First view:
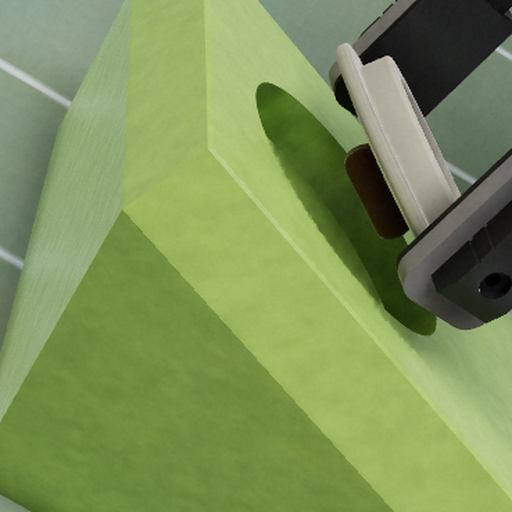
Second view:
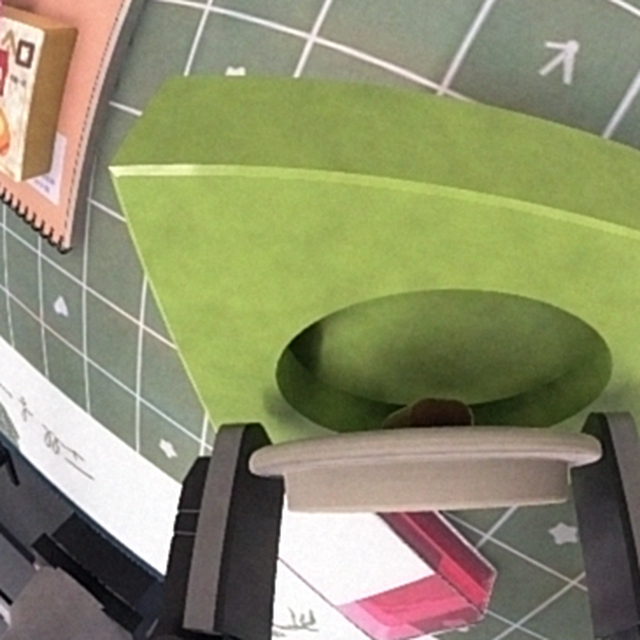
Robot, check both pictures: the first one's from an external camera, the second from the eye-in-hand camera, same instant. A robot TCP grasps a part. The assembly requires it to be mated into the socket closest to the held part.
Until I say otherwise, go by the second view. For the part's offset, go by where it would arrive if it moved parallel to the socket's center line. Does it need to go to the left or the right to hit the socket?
right
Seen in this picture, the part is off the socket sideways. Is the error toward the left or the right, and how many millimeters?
Toward the left, 4.0 mm
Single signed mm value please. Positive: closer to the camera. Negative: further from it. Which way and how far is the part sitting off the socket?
3.0
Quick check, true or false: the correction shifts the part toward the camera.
False
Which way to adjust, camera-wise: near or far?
Far.
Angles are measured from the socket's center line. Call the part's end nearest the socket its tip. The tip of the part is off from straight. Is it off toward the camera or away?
toward
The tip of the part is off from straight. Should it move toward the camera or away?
away
